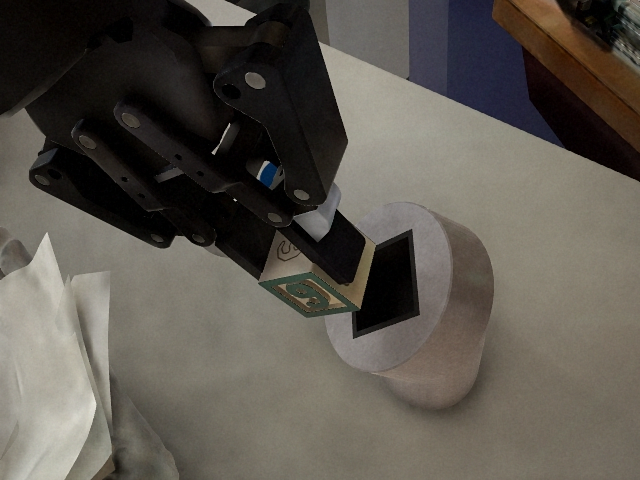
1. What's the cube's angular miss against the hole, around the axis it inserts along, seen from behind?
8 degrees clockwise

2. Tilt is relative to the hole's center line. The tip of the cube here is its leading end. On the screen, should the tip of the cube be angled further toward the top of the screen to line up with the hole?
Yes

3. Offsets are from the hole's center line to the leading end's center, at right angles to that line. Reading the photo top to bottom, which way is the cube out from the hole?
Toward the bottom
